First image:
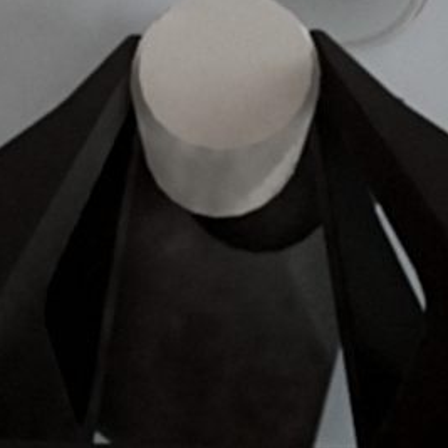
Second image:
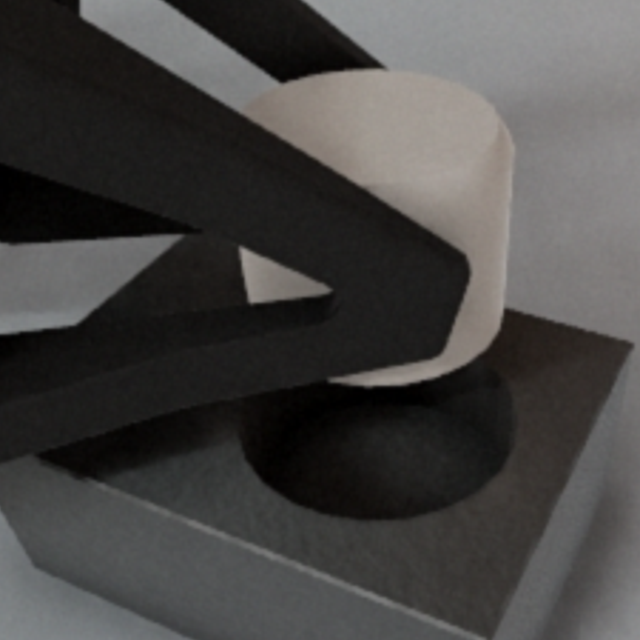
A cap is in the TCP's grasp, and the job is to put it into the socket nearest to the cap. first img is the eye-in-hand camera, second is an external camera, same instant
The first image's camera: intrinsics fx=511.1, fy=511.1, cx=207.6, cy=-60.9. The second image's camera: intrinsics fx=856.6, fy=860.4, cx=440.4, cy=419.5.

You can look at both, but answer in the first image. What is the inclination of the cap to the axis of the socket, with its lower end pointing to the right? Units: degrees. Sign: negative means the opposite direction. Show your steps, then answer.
Lower end at (223, 126)
20 mm back along its center line: (224, 84)
If it were straight, that would be at (226, 84)
The difference has a component of 1.6 px to the left
At about 5.01 px/mm, that's 1.6 / 5.01 = 0.3 mm
Its rear end leans asin(0.3 / 20) = 1° that way, so its lower end points to the right
So: 1
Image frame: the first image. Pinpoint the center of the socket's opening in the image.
(258, 152)
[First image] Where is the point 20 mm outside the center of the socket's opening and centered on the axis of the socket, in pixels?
(265, 118)
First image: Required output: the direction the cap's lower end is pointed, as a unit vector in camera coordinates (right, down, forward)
[0.01, 0.69, 0.73]
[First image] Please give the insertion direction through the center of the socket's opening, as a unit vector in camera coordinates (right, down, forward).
[-0.01, 0.69, 0.73]
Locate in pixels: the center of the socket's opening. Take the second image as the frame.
(377, 414)
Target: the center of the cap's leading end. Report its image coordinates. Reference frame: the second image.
(377, 306)
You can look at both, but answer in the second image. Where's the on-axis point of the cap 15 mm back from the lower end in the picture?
(370, 218)
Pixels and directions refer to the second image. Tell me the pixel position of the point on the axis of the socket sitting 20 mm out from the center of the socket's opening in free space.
(368, 311)
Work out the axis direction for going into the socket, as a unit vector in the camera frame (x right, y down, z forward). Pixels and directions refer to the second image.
[0.01, 0.71, 0.71]
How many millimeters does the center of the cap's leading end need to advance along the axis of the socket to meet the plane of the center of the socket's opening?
14.0 mm
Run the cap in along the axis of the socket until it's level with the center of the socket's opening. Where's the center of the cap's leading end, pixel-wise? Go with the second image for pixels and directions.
(383, 375)
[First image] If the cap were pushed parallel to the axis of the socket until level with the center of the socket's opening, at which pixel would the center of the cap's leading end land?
(221, 149)
